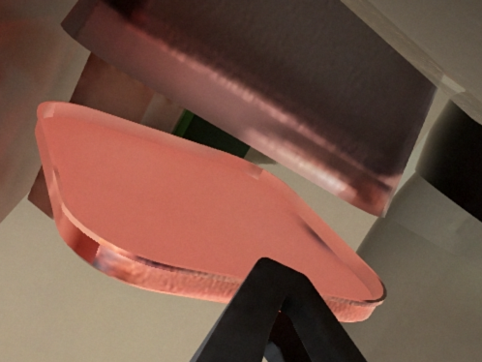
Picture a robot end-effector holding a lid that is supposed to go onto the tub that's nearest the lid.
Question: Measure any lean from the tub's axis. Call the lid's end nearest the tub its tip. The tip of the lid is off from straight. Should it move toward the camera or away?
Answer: away
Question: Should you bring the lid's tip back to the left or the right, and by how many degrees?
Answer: The right, 6°
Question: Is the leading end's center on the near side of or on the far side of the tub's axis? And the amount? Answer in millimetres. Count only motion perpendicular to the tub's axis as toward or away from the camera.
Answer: Can't tell exactly from this view: somewhere between 10.0 mm to the near side and 1.0 mm to the far side. I'd look again from closer, or from another side.
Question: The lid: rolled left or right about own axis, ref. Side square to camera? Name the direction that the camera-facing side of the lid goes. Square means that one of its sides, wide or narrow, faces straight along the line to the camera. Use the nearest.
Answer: right
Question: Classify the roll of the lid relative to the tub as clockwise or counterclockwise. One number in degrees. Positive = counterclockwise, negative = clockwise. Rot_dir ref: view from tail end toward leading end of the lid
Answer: -21
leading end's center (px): (208, 192)
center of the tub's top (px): (231, 104)
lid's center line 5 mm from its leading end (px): (203, 205)
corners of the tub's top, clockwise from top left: (38, 23), (112, 14), (326, 144), (405, 236)
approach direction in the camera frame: [0.50, -0.78, -0.37]
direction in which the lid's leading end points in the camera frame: [0.41, -0.81, -0.42]
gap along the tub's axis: 27.4 mm
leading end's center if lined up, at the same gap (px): (189, 178)
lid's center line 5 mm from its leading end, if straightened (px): (201, 204)
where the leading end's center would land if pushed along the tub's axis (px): (251, 118)
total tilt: 6 degrees
